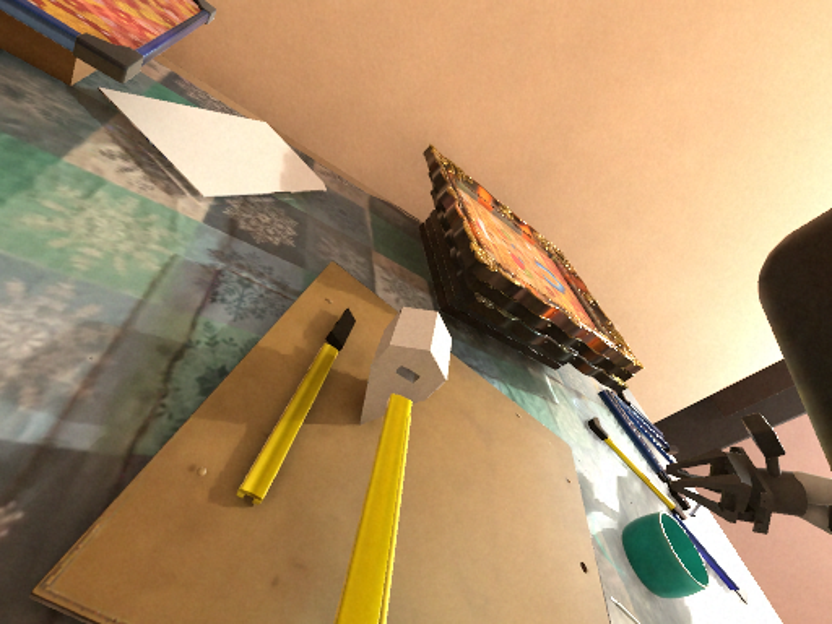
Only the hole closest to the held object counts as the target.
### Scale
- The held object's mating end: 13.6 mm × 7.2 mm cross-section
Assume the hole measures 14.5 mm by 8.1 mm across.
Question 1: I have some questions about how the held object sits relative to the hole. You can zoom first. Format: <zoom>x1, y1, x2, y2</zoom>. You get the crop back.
<zoom>290, 330, 460, 500</zoom>
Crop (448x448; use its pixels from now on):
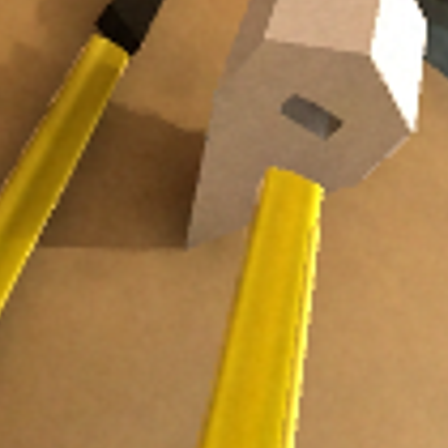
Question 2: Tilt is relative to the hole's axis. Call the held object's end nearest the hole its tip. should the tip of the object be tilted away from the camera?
no
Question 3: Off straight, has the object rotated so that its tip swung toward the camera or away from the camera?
Away from the camera
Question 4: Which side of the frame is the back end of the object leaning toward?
Right
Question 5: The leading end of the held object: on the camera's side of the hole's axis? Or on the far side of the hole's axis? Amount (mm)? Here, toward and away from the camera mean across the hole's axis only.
1 mm to the far side
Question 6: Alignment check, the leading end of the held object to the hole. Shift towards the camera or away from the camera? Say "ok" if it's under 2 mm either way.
ok
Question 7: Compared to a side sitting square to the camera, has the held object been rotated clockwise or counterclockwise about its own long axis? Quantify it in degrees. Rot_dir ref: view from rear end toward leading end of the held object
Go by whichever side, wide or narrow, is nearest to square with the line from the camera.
12° clockwise
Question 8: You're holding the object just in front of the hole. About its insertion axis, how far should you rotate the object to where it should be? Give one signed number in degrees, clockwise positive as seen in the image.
+13°
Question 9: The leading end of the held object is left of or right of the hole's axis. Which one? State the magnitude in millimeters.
1 mm left
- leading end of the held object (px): (291, 185)
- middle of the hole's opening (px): (311, 116)
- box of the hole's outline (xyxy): [278, 94, 343, 139]
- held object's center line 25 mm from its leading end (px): (276, 264)
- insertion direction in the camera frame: [0.15, -0.51, 0.85]
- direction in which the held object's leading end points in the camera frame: [0.08, -0.40, 0.91]
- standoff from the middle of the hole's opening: 22 mm
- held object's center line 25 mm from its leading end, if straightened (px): (267, 276)
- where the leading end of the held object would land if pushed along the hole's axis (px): (308, 118)
